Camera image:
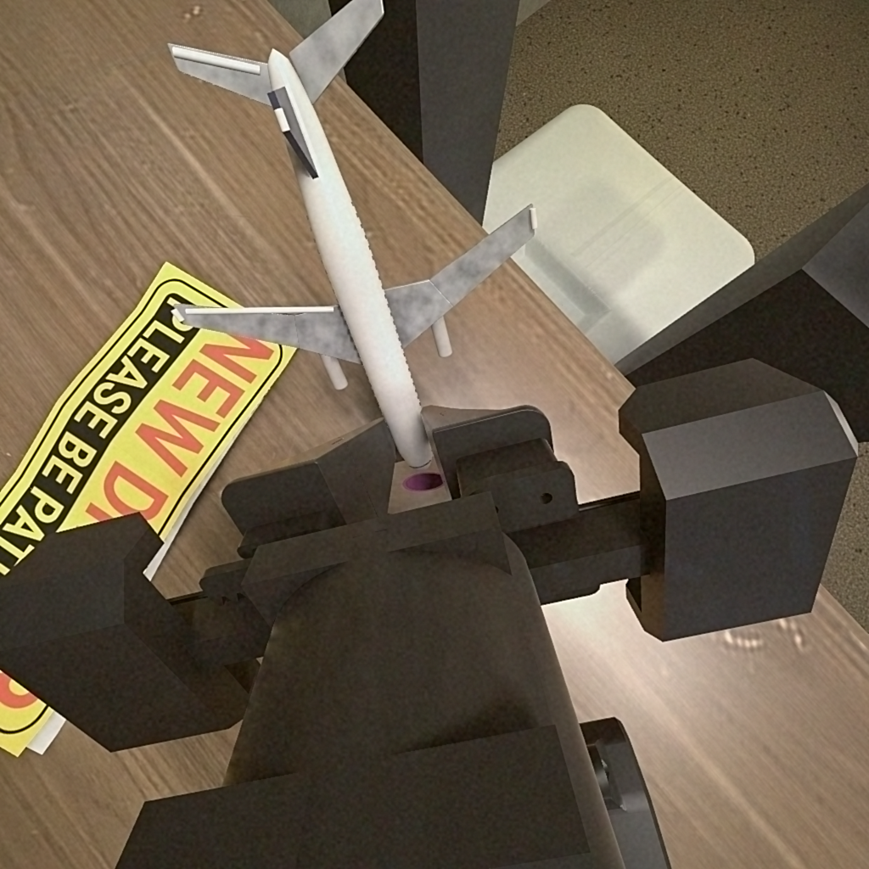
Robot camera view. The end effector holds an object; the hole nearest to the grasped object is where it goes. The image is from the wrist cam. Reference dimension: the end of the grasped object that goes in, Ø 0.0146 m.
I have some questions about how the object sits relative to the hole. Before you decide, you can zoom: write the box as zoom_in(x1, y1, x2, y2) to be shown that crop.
zoom_in(350, 320, 520, 490)
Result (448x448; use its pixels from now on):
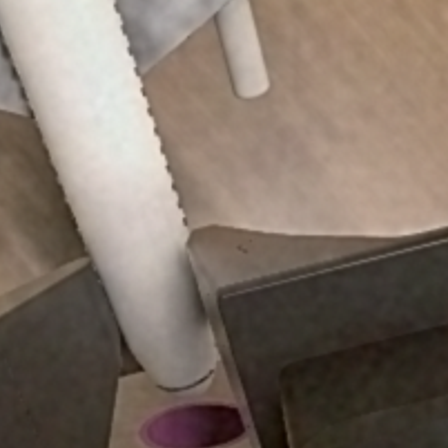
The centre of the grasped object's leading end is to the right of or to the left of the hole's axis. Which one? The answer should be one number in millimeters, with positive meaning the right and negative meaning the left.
-0.2
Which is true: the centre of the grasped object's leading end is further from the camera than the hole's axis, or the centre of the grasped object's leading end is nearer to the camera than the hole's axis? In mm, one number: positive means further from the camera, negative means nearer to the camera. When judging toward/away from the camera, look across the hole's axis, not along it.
4.5
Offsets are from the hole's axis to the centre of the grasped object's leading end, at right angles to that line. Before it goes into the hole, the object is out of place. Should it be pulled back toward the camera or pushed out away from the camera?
Pulled back
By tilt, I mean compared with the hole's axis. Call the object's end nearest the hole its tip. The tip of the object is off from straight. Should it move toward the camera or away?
toward
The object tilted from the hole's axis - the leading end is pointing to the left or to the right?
Right
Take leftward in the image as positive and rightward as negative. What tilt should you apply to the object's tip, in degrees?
11°
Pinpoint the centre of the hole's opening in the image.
(198, 426)
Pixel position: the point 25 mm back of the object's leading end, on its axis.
(150, 278)
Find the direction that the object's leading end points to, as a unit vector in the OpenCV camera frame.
[0.25, 0.77, 0.58]
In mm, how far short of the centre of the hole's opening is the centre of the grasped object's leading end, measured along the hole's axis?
4.1 mm
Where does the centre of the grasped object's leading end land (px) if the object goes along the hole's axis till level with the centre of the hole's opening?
(195, 415)
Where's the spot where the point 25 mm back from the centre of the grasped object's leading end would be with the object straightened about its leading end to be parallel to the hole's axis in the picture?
(177, 253)
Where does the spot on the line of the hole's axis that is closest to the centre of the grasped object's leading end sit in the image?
(195, 403)
